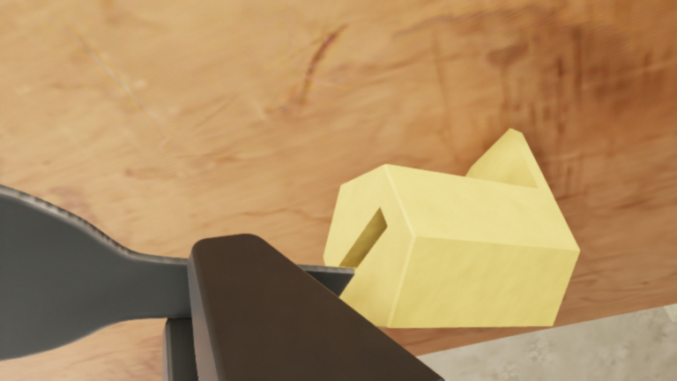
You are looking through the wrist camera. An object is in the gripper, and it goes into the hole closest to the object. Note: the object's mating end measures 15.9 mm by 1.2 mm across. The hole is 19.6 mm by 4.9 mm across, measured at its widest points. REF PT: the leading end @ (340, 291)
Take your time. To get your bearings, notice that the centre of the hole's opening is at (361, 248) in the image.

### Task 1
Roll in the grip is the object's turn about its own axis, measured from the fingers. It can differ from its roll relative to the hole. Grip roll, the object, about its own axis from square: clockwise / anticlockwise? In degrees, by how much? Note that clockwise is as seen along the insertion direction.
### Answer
clockwise, 1°
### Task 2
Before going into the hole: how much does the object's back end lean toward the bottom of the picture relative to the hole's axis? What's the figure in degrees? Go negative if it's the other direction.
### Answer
1
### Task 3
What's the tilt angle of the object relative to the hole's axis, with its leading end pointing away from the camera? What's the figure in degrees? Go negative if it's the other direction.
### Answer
-3
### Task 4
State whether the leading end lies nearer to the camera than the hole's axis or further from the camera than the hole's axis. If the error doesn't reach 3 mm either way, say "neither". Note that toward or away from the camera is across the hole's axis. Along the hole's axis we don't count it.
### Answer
neither
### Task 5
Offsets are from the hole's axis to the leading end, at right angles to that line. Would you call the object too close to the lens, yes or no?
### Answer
Yes
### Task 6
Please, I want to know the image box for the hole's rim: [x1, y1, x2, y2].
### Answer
[338, 206, 387, 286]
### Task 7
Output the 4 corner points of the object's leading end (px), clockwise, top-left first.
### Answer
(354, 267), (355, 273), (327, 313), (326, 307)
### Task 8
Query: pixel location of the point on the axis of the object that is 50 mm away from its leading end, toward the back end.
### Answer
(27, 289)
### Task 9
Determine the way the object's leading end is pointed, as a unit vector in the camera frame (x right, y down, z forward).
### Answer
[0.91, 0.09, 0.40]
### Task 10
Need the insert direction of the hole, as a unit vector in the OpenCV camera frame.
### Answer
[0.89, 0.11, 0.45]
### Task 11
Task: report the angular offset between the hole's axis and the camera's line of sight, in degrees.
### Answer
60°
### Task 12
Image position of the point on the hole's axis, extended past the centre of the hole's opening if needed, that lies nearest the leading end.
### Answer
(337, 246)
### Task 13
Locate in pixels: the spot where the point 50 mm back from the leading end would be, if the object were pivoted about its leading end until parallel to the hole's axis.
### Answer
(25, 283)
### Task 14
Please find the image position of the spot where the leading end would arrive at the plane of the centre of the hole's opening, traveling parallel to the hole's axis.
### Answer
(364, 292)
